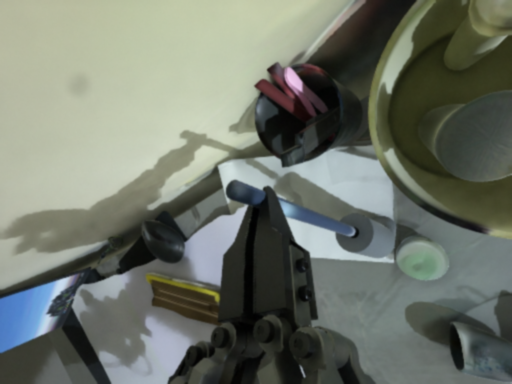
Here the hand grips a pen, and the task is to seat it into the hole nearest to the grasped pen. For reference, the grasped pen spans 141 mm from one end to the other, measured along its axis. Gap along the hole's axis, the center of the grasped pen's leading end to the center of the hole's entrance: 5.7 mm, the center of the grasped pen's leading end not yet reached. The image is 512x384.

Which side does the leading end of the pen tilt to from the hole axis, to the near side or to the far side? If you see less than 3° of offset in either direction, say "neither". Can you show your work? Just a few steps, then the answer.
Leading end at (350, 231)
50 mm back along its center line: (324, 222)
If it were straight, that would be at (319, 219)
The difference has a component of 5.3 px to the near side
At about 1.3 px/mm, that's 5.3 / 1.3 = 4.1 mm
Its back end leans asin(4.1 / 50) = 5° that way, so its leading end points to the far side
=> Far side
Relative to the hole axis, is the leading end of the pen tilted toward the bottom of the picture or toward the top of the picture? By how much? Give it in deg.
0°
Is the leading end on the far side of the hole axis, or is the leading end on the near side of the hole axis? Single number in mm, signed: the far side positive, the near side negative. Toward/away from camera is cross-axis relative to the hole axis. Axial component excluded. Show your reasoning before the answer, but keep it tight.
Leading end at (350, 231), hole at (353, 232)
Gap along the axis ≈ 5.7 mm
Pushed straight in, it lands at (353, 232)
Its miss has a component of 0.1 px to the far side
Scale that way ≈ 1.17 px/mm
Offset = 0.1 / 1.17 = 0.1 mm
=> 0.1
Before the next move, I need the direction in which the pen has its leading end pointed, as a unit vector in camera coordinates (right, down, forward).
[0.62, 0.24, 0.75]
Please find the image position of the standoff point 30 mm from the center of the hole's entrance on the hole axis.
(336, 226)
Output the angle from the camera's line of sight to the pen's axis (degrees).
20°
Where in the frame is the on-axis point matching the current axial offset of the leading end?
(350, 231)
